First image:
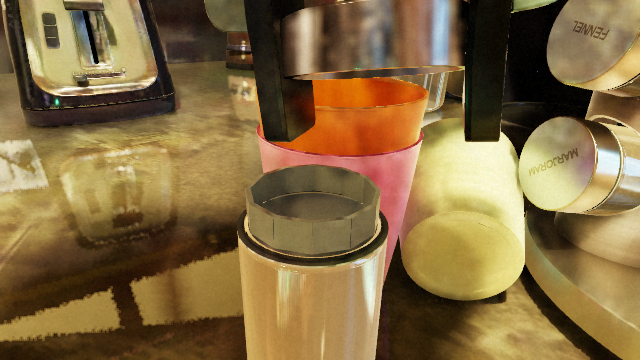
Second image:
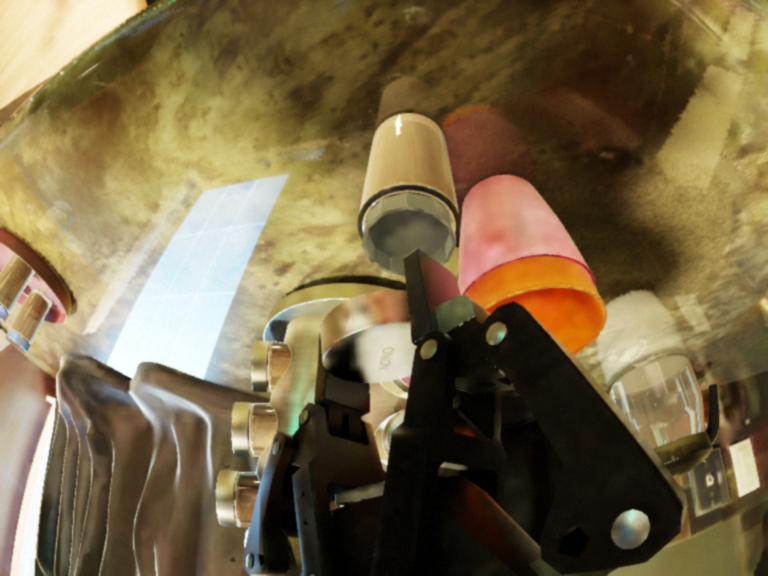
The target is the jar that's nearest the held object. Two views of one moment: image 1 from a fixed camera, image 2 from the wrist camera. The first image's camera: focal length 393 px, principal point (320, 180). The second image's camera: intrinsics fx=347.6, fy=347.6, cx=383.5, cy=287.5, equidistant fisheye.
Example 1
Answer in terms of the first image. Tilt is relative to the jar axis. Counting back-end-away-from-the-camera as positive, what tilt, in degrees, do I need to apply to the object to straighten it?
-12 degrees
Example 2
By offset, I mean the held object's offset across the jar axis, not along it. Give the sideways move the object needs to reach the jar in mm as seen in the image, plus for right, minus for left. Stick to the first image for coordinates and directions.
-14.5 mm
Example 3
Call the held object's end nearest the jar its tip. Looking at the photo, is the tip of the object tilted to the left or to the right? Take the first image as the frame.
To the right.
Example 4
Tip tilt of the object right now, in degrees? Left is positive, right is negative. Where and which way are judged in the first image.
-5°
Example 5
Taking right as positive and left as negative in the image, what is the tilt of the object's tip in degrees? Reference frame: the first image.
5°
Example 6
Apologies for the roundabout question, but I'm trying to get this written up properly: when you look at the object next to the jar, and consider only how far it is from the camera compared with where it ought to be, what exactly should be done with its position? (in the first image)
Move it farther from the camera
